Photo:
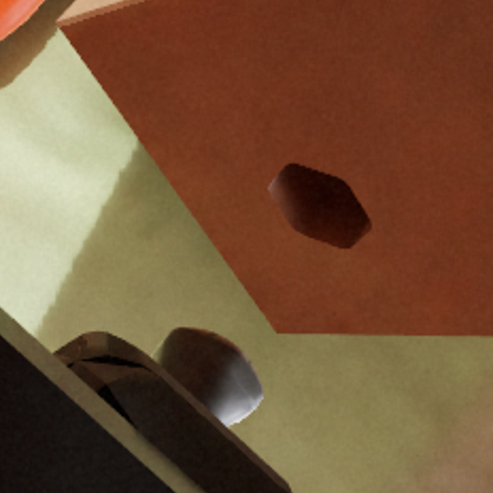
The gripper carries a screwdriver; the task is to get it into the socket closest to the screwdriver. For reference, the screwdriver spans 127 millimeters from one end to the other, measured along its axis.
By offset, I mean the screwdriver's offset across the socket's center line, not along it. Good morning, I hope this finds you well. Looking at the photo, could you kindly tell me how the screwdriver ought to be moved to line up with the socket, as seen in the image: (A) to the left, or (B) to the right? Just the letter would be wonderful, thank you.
A

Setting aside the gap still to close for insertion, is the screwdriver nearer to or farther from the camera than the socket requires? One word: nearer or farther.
nearer
